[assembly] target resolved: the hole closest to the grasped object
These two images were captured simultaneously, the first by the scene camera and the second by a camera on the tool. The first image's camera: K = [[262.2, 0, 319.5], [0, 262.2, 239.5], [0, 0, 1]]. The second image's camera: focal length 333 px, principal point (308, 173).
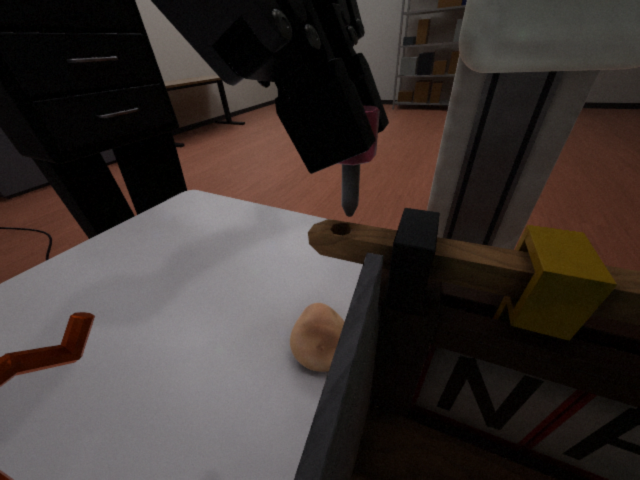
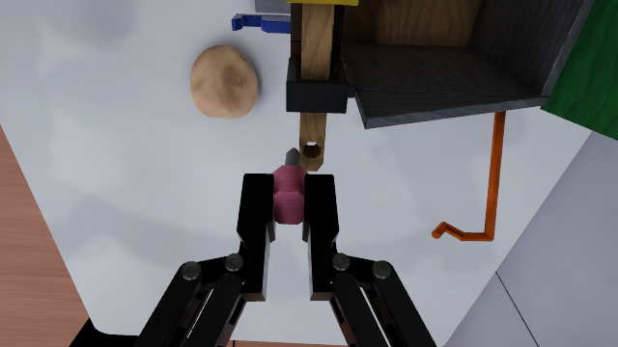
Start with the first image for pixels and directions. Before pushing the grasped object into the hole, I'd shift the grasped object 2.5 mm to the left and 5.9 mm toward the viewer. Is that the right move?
Yes. It's already straight, so go ahead.
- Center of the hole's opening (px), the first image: (341, 228)
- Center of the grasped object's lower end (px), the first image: (349, 215)
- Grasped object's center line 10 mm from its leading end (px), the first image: (350, 187)
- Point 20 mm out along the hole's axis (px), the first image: (341, 166)
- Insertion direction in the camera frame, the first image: [0.06, 0.81, 0.59]
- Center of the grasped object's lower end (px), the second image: (293, 149)
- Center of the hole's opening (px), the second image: (311, 149)
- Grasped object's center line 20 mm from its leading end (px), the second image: (290, 183)
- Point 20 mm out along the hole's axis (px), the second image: (313, 183)
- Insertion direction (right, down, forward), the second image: [-0.01, -0.58, 0.81]
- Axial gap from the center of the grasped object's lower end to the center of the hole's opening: 1.2 mm
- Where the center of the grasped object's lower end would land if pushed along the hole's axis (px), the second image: (294, 148)
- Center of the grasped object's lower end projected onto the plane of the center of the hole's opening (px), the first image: (349, 218)
